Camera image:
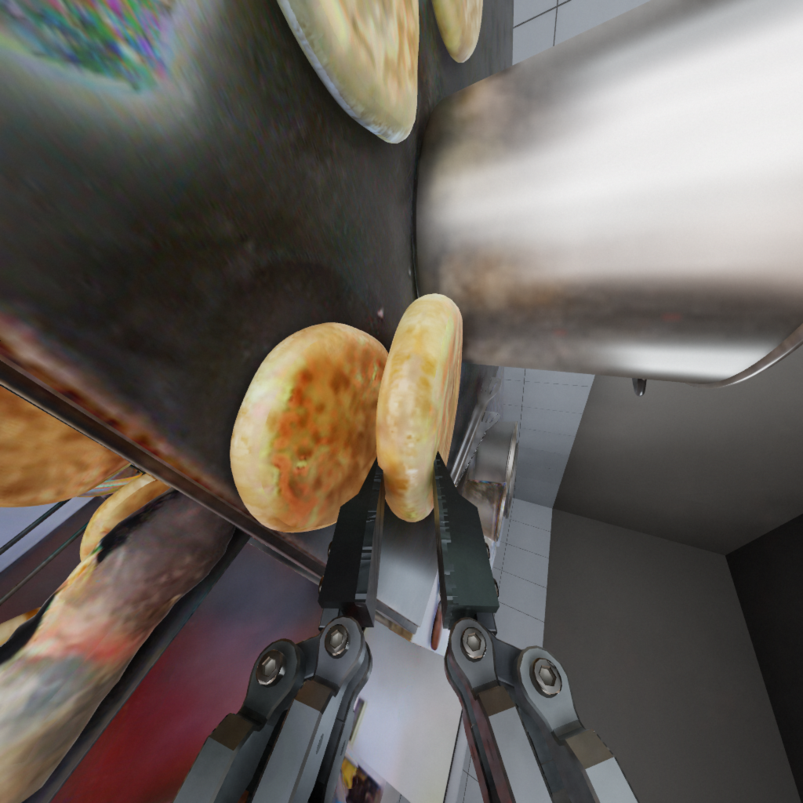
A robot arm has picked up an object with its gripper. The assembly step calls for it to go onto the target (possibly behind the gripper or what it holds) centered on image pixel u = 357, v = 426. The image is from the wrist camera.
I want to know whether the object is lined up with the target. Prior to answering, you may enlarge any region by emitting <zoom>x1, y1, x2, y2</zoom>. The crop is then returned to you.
<zoom>160, 220, 610, 670</zoom>
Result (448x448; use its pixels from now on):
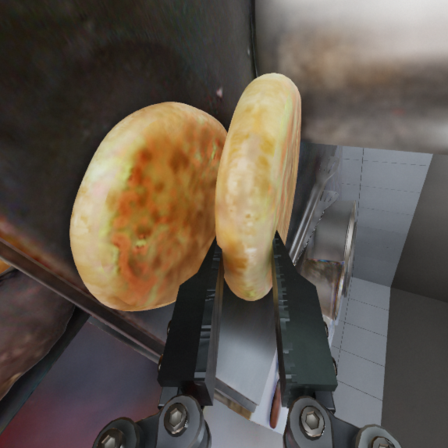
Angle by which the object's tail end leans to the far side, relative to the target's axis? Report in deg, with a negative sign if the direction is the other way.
11
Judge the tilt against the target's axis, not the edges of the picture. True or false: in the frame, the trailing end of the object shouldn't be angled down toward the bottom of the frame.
False
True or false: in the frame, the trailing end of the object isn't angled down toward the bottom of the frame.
True
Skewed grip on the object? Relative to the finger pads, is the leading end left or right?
left
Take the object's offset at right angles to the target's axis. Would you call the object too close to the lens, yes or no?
No
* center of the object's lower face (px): (247, 181)
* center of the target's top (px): (196, 205)
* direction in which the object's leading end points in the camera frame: [-0.96, -0.12, 0.27]
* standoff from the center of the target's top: 24.5 mm
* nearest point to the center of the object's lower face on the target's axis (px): (233, 213)
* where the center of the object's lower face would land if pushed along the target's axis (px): (212, 176)
